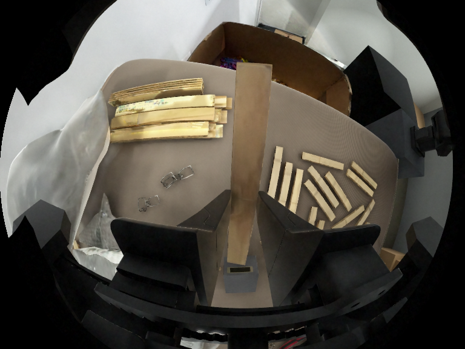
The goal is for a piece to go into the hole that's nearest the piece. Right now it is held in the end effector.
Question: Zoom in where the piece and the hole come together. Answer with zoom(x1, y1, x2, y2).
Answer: zoom(180, 220, 280, 320)
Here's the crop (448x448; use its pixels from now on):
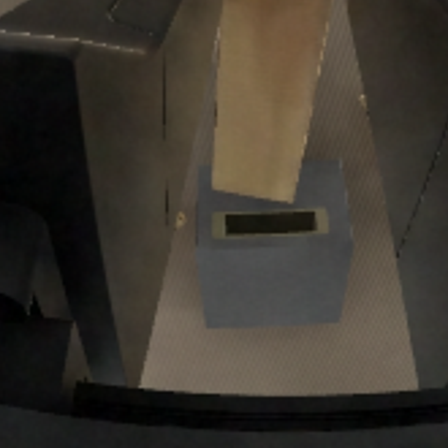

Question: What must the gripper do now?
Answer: Swing the piece's rear end 4 degrees left and 5 degrees to the far side, pivoting on its leading end. Turn it 12 degrees counterclockwise, as seen from its rear end. Shift the piece 4.1 mm right and 2.1 mm to the far side. Then push it straight in.

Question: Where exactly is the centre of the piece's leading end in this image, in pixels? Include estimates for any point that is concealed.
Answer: (253, 192)

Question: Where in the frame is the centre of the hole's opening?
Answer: (270, 223)

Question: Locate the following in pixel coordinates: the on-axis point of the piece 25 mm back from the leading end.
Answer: (260, 132)

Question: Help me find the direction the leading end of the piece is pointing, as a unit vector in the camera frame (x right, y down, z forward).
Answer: [-0.05, 0.88, 0.46]

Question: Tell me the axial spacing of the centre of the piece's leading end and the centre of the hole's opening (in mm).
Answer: 16.9 mm

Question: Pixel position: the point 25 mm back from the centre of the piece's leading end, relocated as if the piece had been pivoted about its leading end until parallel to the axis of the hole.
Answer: (251, 123)

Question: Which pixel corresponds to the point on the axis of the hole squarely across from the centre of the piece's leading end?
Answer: (270, 185)

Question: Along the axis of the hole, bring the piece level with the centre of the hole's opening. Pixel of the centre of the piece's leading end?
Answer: (253, 230)
